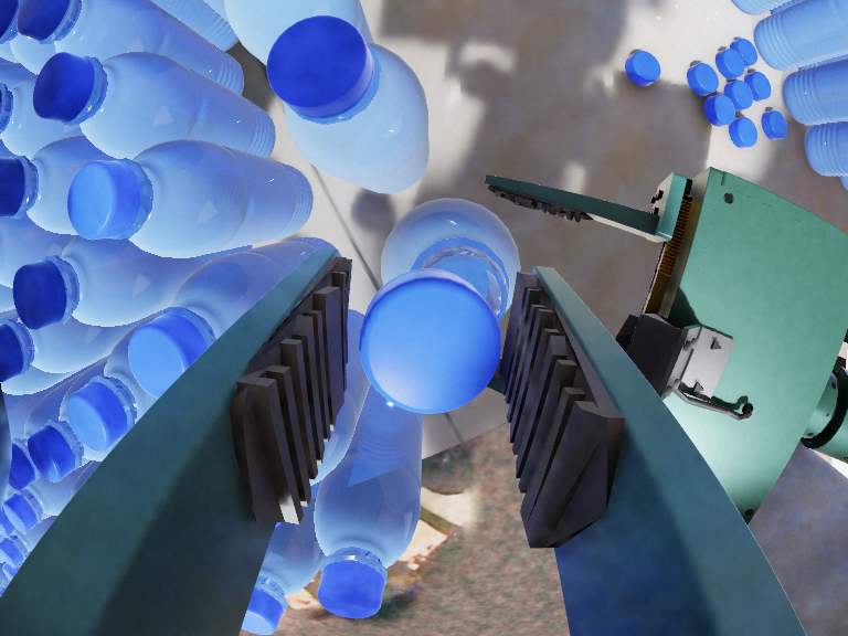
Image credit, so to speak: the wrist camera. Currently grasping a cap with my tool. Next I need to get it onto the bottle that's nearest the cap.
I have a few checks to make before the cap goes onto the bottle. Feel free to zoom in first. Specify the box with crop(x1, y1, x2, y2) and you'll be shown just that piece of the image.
crop(310, 180, 580, 450)
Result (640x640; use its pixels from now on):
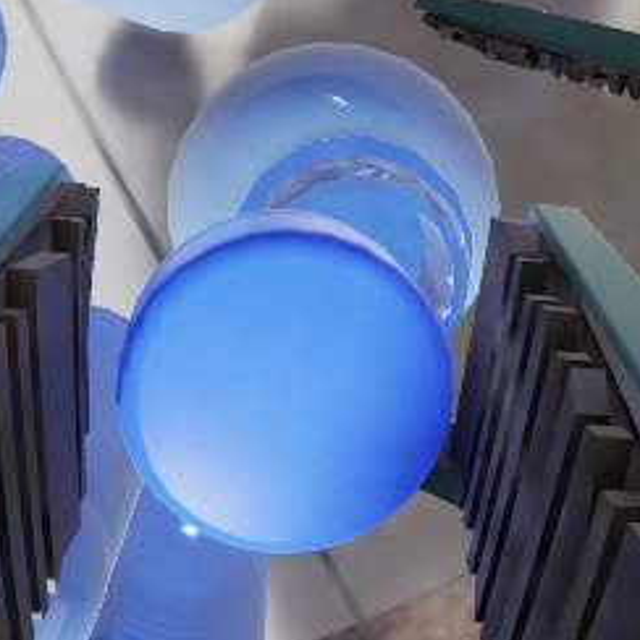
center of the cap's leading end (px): [278, 362]
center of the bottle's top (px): [362, 284]
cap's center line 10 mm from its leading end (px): [285, 392]
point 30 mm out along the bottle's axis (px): [391, 363]
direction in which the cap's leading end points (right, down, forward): [-0.05, -0.21, 0.98]
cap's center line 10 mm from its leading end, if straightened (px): [277, 397]
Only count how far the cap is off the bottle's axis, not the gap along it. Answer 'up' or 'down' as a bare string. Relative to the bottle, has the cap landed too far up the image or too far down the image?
down
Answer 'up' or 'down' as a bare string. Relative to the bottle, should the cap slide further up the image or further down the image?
up
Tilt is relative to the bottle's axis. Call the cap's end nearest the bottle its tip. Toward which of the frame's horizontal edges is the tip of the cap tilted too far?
Toward the bottom edge
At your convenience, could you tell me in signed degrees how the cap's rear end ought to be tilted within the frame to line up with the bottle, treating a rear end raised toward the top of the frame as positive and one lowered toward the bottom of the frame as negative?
-3°
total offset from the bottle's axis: 10.0 mm
